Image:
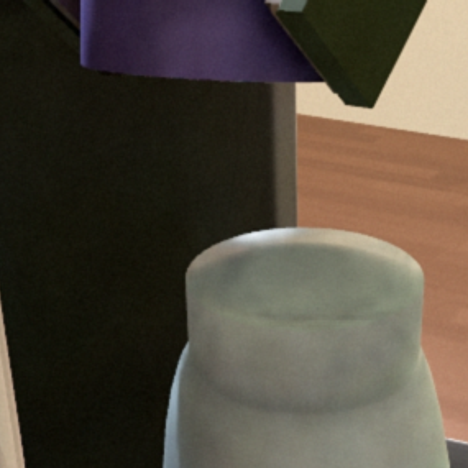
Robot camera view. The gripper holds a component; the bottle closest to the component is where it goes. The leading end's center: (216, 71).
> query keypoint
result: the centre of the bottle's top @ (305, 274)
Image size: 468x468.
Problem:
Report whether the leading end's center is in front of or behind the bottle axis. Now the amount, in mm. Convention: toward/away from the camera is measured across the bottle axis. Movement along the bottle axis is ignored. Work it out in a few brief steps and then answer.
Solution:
Leading end at (216, 71), bottle at (305, 274)
Gap along the axis ≈ 28.9 mm
Pushed straight on, it lands at (222, 239)
Its miss has a component of 35.6 px away from the viewer
Scale that way ≈ 2.53 px/mm
Offset = 35.6 / 2.53 = 14.1 mm
So: 14.1 mm behind
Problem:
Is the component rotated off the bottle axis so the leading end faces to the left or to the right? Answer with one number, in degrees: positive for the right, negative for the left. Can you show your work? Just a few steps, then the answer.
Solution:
Leading end at (216, 71)
10 mm back along its center line: (218, 6)
If it were straight, that would be at (214, 7)
The difference has a component of 3.7 px to the right
At about 6.48 px/mm, that's 3.7 / 6.48 = 0.6 mm
Its rear end leans asin(0.6 / 10) = 3° that way, so its leading end points to the left
So: -3
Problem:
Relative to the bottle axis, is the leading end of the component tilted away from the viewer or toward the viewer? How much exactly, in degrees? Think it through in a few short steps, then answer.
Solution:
Leading end at (216, 71)
10 mm back along its center line: (218, 6)
If it were straight, that would be at (214, 7)
The difference has a component of 2.9 px away from the viewer
At about 1.39 px/mm, that's 2.9 / 1.39 = 2.1 mm
Its rear end leans asin(2.1 / 10) = 12° that way, so its leading end points toward the viewer
So: 12° toward
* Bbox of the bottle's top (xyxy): [186, 227, 424, 330]
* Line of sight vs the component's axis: 87°
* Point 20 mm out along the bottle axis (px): (305, 154)
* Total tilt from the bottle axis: 12°
